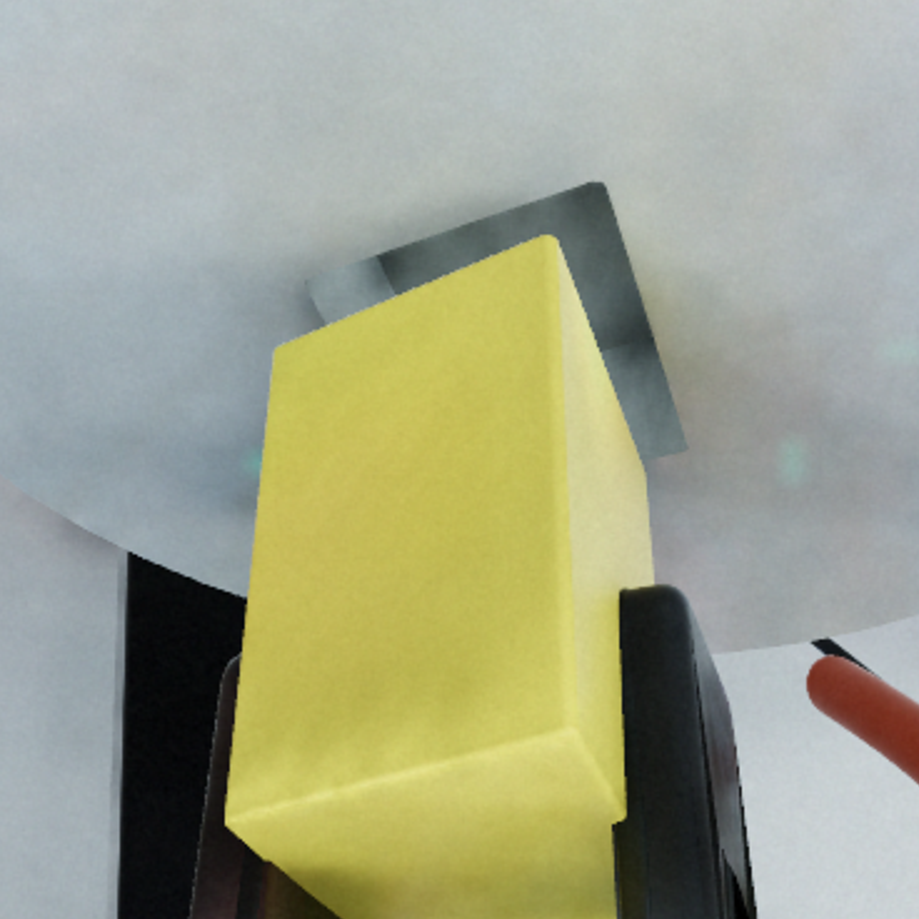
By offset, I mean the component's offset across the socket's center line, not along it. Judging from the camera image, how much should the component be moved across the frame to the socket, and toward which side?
2.7 mm toward the right
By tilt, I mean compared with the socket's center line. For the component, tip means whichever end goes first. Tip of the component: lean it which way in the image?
Right
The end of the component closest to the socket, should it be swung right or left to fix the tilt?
It should be swung right.
